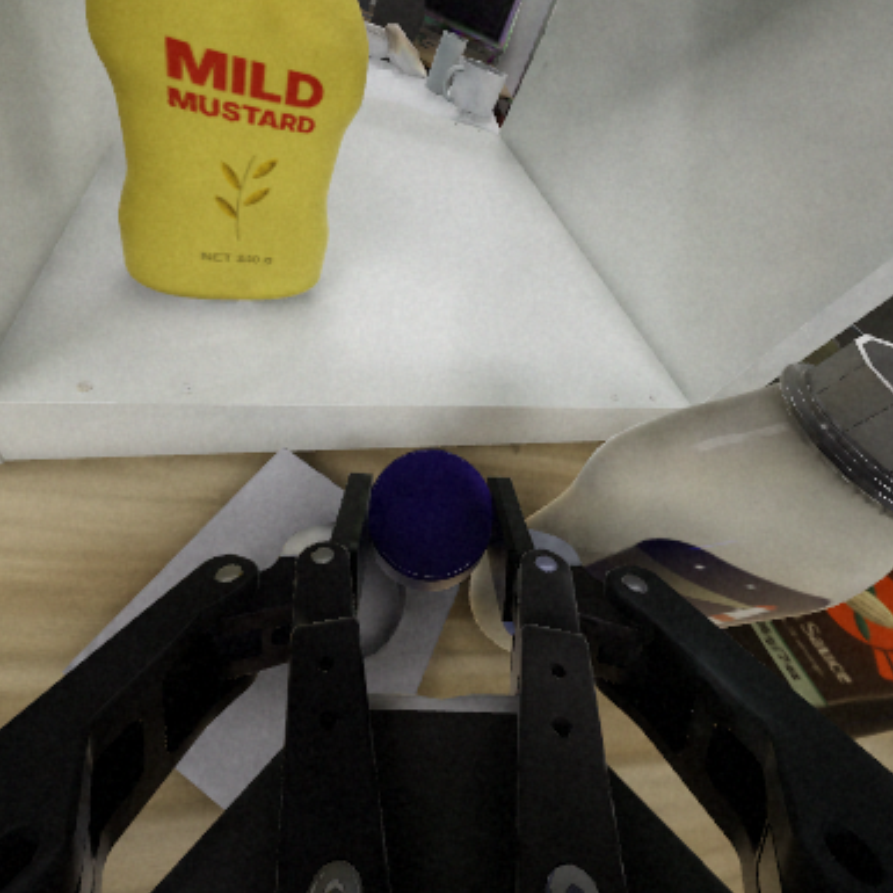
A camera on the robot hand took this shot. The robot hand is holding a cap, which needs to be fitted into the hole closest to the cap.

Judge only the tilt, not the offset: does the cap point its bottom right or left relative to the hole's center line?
right

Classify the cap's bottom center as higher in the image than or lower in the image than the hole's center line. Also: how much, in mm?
11.7 mm higher

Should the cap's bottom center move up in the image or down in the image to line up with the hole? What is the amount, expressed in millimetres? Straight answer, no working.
11.7 mm down

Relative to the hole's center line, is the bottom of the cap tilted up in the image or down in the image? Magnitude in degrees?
6 deg up

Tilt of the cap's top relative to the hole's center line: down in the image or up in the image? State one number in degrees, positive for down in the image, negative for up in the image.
6

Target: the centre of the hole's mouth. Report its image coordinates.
(351, 590)

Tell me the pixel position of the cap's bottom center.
(428, 522)

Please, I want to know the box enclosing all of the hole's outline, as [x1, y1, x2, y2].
[292, 532, 405, 661]

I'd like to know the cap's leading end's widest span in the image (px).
128

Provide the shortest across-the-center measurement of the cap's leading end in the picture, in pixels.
121

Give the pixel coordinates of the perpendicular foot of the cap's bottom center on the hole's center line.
(380, 553)

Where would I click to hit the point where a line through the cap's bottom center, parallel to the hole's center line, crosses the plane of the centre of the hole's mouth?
(395, 561)
